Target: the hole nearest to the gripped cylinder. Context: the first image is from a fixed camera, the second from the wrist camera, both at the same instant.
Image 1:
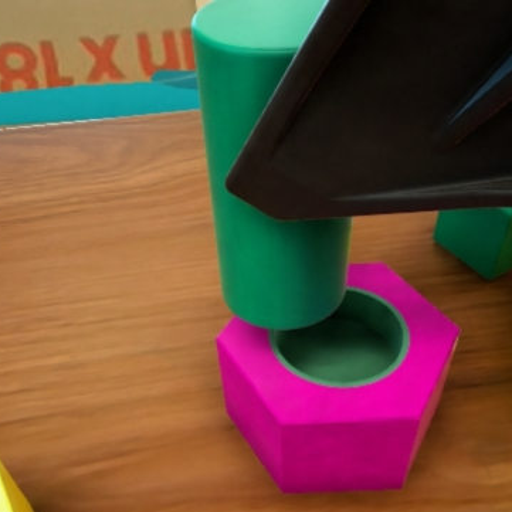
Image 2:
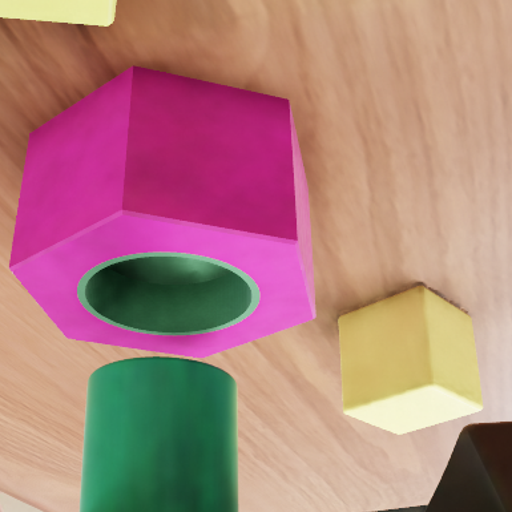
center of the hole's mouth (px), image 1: (338, 332)
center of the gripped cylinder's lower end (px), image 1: (283, 286)
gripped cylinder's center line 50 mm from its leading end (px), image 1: (277, 78)
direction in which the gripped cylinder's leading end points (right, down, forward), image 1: [0.03, 0.67, 0.74]
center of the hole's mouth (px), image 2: (168, 297)
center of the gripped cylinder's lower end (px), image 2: (162, 383)
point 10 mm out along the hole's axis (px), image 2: (166, 345)
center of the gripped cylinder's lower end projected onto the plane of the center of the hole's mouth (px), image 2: (164, 328)
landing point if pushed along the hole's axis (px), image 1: (284, 322)

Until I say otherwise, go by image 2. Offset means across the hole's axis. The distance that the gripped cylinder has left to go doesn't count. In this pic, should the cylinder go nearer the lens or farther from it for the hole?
Nearer

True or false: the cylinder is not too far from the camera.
False
